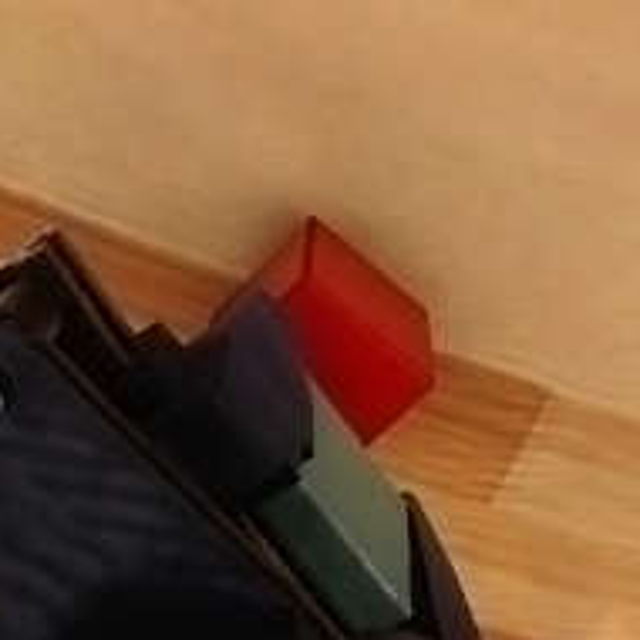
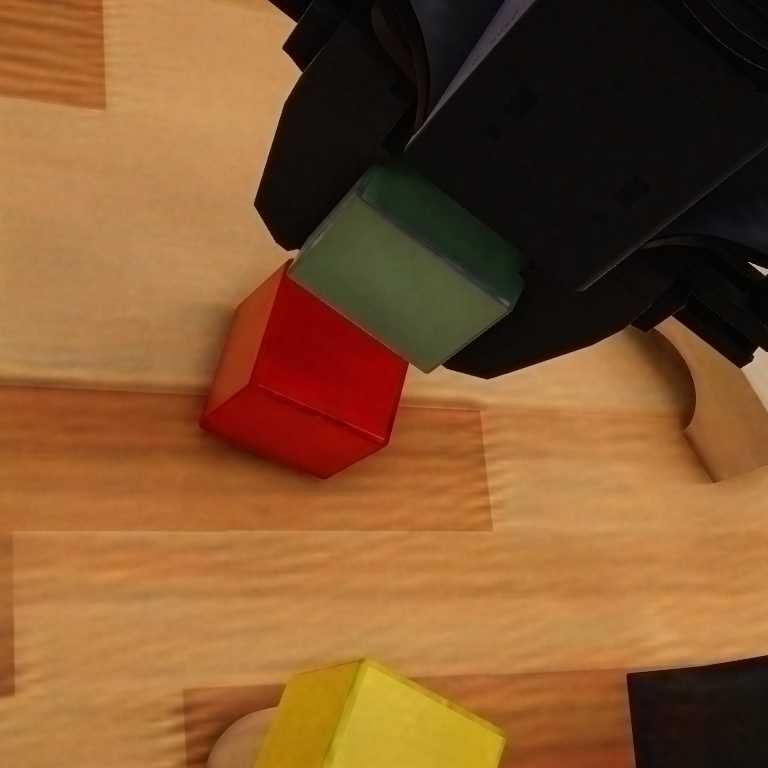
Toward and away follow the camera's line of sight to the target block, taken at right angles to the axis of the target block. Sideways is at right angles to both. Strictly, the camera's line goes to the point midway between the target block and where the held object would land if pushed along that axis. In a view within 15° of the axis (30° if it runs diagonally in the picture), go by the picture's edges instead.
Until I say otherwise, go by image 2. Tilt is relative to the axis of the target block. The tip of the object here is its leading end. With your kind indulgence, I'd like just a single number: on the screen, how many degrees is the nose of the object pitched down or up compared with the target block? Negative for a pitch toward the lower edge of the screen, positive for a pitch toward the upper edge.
-3°
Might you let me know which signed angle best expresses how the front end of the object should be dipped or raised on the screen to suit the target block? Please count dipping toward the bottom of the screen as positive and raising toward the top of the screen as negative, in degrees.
-3°
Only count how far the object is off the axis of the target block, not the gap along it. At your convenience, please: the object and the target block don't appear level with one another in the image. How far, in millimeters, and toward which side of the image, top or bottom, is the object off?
Toward the top, 6.9 mm
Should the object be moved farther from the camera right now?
Yes
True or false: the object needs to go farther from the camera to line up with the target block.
True
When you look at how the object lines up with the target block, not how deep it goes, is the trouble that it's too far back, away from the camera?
No
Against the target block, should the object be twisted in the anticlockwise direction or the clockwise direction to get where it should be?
anticlockwise
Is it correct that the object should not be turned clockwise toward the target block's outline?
Yes
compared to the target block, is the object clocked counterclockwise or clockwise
clockwise
